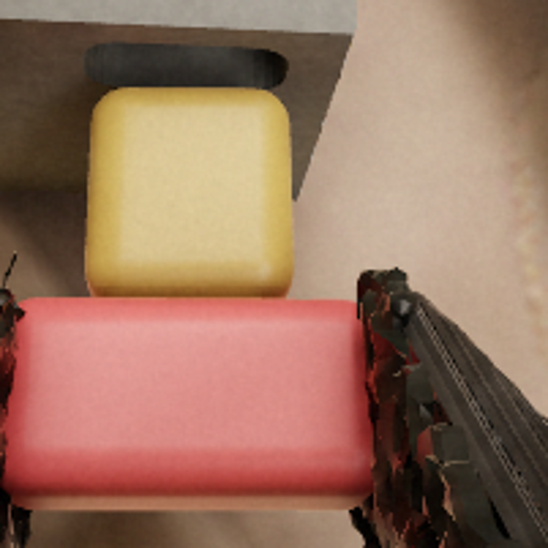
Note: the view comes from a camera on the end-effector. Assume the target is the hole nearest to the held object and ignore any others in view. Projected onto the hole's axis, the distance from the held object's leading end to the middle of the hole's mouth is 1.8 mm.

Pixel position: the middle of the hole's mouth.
[185, 68]

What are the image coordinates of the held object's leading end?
[190, 97]

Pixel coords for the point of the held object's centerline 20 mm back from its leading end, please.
[189, 334]

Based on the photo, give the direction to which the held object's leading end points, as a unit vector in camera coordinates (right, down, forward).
[-0.01, -0.88, 0.47]

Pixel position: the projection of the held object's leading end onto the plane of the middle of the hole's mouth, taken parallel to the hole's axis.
[190, 77]

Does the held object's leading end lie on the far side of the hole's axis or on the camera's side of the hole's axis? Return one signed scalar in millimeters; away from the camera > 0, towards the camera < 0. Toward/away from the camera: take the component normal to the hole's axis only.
+2

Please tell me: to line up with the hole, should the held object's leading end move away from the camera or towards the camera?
towards

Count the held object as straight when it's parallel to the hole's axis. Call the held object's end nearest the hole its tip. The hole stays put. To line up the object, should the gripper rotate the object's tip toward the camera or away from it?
Rotate the tip 3.9° toward the camera.

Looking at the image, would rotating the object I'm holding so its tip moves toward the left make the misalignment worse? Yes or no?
Yes

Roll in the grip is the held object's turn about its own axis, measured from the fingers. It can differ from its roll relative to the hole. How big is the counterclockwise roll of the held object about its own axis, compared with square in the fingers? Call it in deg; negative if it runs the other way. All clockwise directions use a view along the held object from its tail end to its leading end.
-0.7

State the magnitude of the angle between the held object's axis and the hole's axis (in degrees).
4.2
